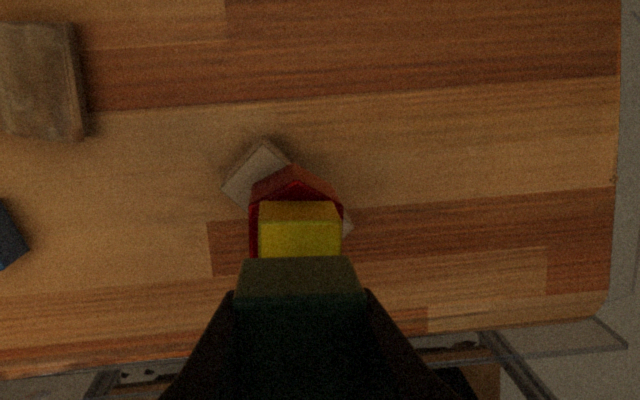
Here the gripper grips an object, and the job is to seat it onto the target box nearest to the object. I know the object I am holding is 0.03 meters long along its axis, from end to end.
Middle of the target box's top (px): x=300, y=262
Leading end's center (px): x=297, y=305
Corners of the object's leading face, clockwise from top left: x=241, y=257, x=349, y=253, x=349, y=352, x=245, y=356
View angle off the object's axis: 22°
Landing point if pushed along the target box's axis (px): x=291, y=257
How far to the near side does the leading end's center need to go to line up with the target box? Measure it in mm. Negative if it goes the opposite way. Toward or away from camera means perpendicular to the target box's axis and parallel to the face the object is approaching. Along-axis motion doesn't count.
-2.1
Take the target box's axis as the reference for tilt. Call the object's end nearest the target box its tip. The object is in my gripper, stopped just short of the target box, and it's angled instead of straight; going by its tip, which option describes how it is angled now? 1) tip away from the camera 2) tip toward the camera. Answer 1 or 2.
1
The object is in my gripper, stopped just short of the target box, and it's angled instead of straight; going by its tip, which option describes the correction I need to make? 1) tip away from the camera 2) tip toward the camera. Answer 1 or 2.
2
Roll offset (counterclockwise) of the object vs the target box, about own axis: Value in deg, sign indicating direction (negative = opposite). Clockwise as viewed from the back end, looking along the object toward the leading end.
2
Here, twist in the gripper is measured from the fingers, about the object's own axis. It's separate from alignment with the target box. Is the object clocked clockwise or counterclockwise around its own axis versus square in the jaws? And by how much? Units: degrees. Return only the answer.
Counterclockwise, 1°
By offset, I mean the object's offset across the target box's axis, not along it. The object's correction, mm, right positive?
2.8 mm
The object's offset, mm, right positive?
-2.8 mm
